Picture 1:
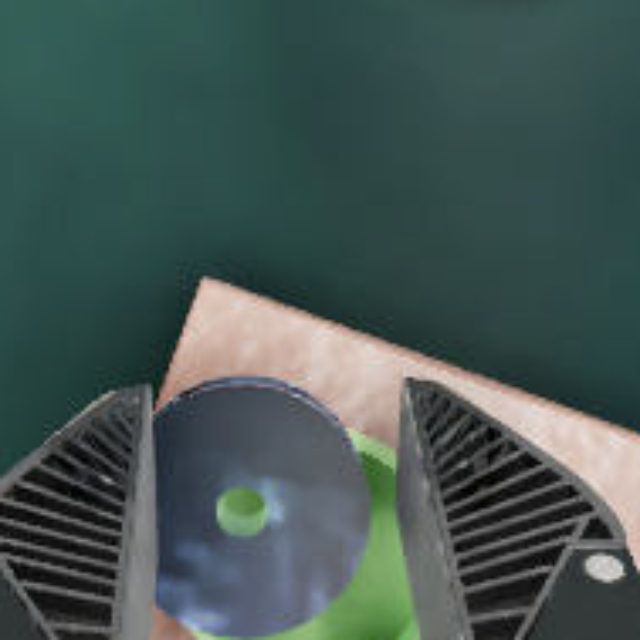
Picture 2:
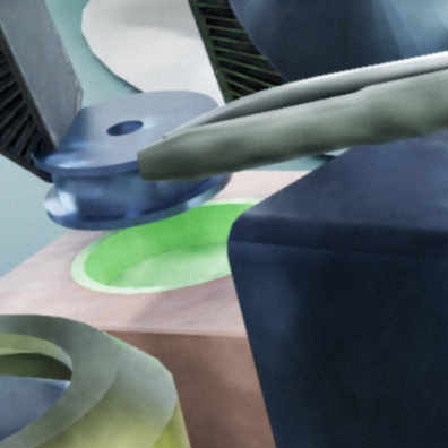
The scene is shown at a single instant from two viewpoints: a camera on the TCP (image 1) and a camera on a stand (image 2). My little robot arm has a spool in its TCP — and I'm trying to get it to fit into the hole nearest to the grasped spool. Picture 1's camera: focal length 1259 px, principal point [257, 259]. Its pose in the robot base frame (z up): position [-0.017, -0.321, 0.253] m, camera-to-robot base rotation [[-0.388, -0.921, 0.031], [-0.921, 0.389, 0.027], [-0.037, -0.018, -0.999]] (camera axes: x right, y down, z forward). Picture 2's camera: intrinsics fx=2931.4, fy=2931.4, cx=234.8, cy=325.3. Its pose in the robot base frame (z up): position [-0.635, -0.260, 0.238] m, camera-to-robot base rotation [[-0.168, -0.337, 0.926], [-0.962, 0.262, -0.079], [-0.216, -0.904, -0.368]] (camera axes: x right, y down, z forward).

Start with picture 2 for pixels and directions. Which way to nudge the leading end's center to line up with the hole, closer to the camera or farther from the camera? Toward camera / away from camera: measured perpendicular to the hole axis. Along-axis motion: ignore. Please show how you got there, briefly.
Picture 2: leading end at [139, 189], hole at [185, 244]
Picture 1: leading end at [244, 493], hole at [312, 563]
Let g be the gap along the axis, d the offset away from picture 2's camera, and s the offset to the right in picture 2
s ≈ -6.5 mm
In picture 2 it looks 13.6 mm out along the axis: 0.94 g + 0.34 d = 13.6
In picture 1 it looks -11.8 mm out along the axis: 0.22 g - 0.93 d - 0.29 s = -11.8
Solving: g = 8.4 mm, d = 16.7 mm
Answer: closer
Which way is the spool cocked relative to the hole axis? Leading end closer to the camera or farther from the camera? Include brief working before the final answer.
If it were straight, the spool would be seen about 71° from end-on
It's seen about 69° from end-on
Its back end leans 71 - 69 = 2° closer to the camera, so its leading end points farther from the camera
Answer: farther
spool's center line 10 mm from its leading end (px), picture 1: [243, 506]
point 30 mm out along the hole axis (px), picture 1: [314, 608]
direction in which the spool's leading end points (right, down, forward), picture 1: [0.02, -0.02, 1.00]
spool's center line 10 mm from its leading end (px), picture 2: [129, 146]
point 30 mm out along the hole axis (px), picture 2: [152, 109]
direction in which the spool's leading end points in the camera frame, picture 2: [0.21, 0.89, 0.41]
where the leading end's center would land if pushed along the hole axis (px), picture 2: [148, 226]
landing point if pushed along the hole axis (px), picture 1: [247, 485]
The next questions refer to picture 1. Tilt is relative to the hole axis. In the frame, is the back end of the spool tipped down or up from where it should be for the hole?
down
